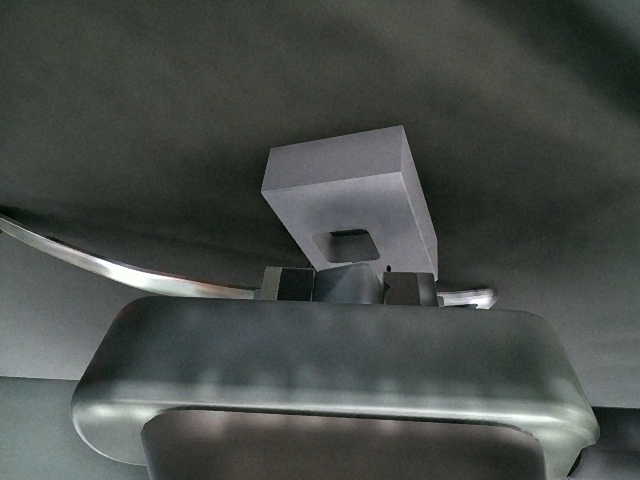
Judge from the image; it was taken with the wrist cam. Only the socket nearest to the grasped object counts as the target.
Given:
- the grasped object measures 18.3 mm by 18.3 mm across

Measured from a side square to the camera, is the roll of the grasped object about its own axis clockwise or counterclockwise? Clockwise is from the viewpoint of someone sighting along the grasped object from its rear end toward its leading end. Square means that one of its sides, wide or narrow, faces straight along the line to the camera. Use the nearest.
counterclockwise

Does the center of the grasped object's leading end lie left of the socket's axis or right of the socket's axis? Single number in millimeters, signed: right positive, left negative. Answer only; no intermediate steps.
2

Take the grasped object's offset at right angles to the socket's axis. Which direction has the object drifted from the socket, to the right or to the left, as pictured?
It has drifted to the right.

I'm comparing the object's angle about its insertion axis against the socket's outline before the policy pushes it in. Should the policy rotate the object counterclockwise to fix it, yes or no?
No.

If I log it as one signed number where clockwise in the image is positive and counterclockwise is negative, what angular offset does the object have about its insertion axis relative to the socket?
-4°

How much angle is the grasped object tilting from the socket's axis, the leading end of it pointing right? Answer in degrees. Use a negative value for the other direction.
-3

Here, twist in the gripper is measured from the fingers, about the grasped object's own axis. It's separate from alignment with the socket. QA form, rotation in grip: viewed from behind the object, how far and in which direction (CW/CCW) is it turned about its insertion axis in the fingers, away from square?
22° CCW

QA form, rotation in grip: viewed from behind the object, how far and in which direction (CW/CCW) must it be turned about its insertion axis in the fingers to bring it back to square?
22° CW

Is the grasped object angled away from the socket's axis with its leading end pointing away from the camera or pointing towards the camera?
away

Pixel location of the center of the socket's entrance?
(346, 247)

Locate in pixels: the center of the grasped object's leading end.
(350, 277)

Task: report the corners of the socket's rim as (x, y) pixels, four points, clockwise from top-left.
(309, 234), (366, 228), (382, 259), (328, 263)

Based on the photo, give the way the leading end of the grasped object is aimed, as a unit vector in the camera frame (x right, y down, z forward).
[0.07, -0.78, 0.62]

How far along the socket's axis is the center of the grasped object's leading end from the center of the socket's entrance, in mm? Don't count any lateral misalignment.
11 mm

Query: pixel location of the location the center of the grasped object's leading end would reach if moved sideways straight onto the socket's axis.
(343, 276)

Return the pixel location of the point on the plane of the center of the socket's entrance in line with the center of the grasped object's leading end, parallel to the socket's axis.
(353, 248)

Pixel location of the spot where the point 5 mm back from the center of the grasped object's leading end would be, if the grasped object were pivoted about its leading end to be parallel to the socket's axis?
(348, 291)

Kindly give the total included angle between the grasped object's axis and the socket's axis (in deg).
7
